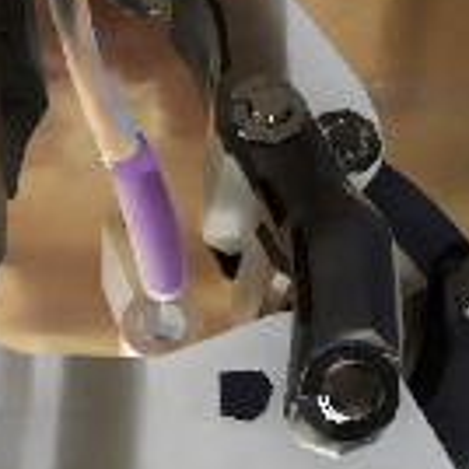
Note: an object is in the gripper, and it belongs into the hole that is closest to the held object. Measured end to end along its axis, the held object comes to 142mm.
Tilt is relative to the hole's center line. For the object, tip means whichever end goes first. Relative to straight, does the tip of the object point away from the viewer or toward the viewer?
away
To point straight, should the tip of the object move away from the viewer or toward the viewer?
toward
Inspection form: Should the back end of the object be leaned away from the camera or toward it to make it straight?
The back end should be leaned 3° away from the camera.
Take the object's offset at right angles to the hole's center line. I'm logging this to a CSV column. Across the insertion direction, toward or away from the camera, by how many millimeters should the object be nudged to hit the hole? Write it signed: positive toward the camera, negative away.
2.5
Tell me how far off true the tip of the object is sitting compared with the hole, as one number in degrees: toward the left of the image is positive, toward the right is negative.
-8°
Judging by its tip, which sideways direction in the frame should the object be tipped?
Left
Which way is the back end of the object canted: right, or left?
It's canted left.
